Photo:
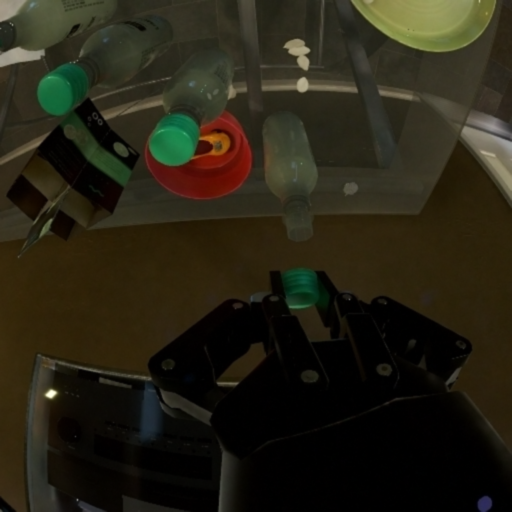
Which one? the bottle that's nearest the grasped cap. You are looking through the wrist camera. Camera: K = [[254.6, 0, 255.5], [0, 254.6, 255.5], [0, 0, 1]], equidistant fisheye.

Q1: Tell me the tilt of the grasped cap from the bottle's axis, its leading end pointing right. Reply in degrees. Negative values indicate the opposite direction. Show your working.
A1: Leading end at [297, 277]
10 mm back along its center line: [299, 291]
If it were straight, that would be at [299, 291]
The difference has a component of 0.2 px right
At about 1.56 px/mm, that's 0.2 / 1.56 = 0.1 mm
Its tail end leans asin(0.1 / 10) = 1° that way, so its leading end points left
Answer: -1
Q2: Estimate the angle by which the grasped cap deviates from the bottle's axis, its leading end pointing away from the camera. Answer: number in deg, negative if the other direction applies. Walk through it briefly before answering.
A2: If it were straight, the grasped cap would be seen about 63° from end-on
It's seen about 61° from end-on
Its tail end leans 63 - 61 = 2° towards the camera, so its leading end points away from the camera
Answer: 2
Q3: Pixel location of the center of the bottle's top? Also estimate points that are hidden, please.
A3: [300, 233]
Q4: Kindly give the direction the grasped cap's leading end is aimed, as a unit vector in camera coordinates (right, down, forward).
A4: [-0.01, -0.82, 0.57]
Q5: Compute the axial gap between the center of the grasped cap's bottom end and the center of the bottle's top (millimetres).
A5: 37.8 mm
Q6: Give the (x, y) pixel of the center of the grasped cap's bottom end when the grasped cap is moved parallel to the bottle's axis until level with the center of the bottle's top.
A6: [292, 232]
